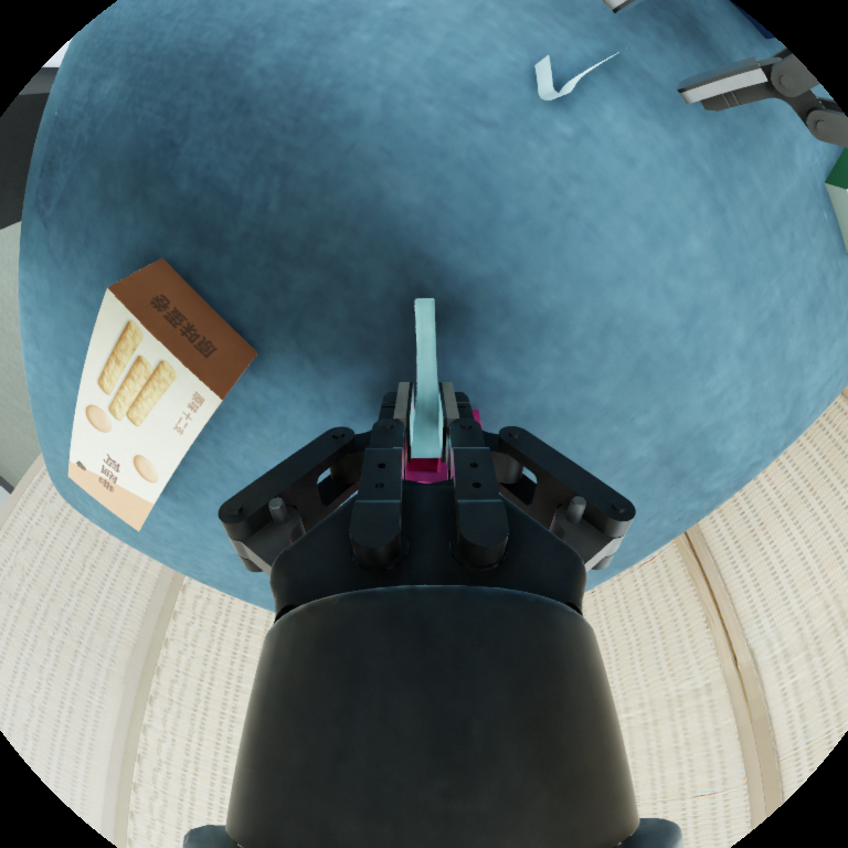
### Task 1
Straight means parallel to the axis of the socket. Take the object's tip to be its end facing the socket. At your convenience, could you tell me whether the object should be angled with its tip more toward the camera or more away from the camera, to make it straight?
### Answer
Away

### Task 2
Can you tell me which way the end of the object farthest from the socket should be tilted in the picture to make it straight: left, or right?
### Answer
Right

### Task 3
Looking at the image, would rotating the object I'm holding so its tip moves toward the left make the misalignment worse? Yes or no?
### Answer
No

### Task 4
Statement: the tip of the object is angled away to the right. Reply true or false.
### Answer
true

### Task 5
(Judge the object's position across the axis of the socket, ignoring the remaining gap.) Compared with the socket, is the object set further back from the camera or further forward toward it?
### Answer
Further back
